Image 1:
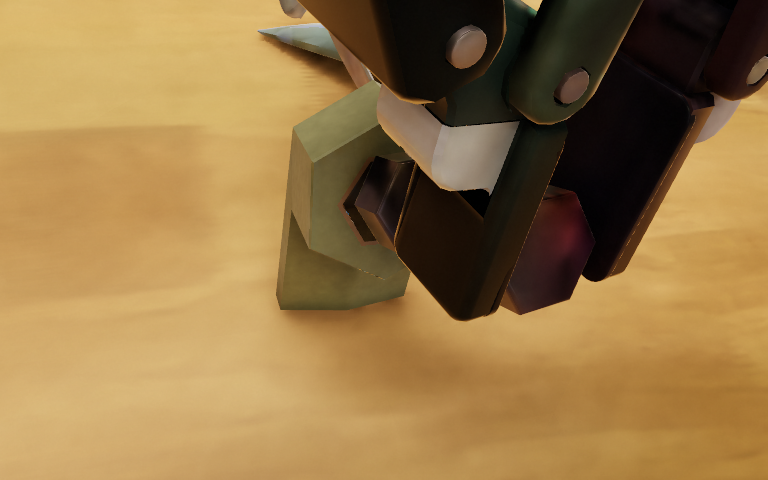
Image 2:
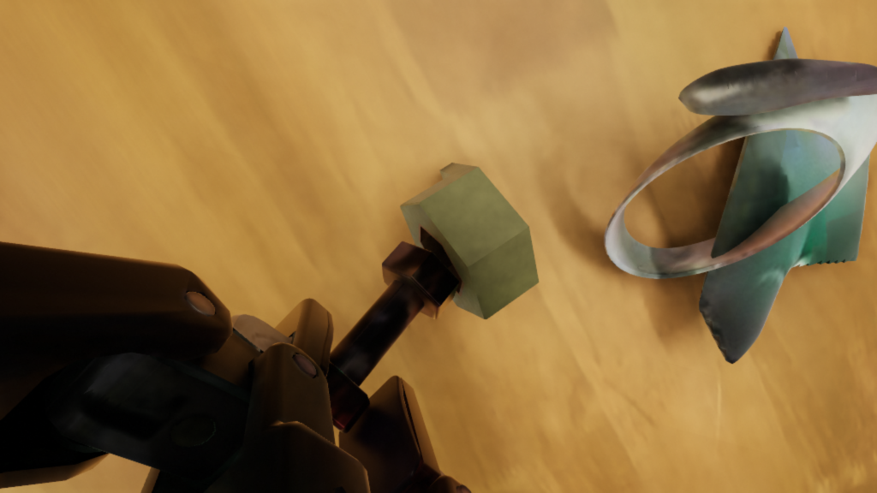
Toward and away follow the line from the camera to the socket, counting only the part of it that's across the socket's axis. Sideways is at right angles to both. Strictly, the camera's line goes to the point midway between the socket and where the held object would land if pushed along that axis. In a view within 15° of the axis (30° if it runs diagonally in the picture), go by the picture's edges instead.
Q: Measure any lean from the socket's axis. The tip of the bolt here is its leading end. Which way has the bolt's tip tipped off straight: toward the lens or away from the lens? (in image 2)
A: Away from the lens, by 10°.
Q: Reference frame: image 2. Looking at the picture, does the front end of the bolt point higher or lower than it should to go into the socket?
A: higher
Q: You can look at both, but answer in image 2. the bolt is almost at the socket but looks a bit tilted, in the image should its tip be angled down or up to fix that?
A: its tip should be angled down.
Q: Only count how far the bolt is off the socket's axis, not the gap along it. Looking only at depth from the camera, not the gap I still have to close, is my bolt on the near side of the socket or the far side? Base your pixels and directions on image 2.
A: It's on the near side.
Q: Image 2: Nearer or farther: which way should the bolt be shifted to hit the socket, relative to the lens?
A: Farther
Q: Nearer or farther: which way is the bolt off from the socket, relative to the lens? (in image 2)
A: Nearer
